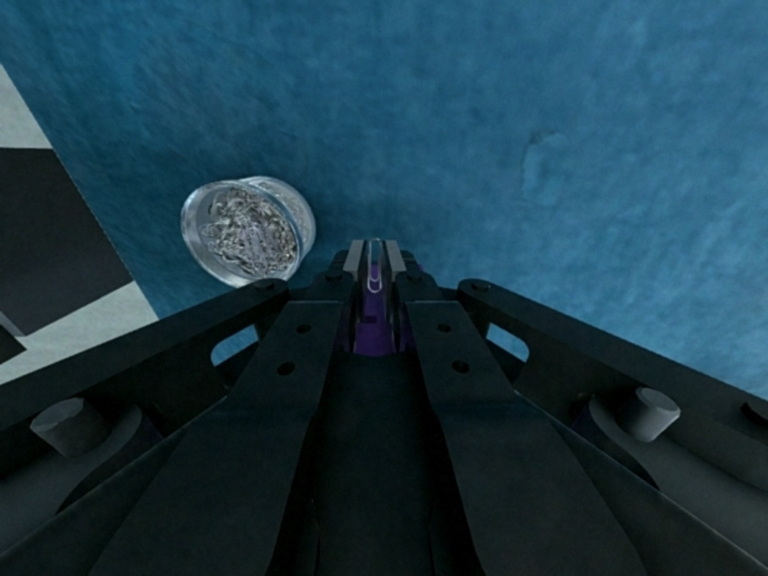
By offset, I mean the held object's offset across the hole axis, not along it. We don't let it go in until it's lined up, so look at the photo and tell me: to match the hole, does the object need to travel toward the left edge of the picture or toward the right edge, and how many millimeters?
Toward the left edge, 5.8 mm
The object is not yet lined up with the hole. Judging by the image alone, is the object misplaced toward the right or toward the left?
Toward the right
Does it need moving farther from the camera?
No.
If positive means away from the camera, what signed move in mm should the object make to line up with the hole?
-14.9 mm
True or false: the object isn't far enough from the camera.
False
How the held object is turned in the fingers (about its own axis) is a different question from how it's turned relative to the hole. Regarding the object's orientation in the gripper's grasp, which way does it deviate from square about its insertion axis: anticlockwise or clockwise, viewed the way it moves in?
Clockwise
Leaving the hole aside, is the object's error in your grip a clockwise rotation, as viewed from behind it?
Yes
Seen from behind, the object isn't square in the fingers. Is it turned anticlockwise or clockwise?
clockwise
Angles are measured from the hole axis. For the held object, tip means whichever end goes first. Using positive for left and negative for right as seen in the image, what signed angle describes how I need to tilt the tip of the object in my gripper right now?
-2°
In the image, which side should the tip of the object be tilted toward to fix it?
Right
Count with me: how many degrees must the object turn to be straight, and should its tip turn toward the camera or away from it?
9 degrees, away from the camera.
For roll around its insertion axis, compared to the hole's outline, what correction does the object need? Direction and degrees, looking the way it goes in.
Counterclockwise 14°
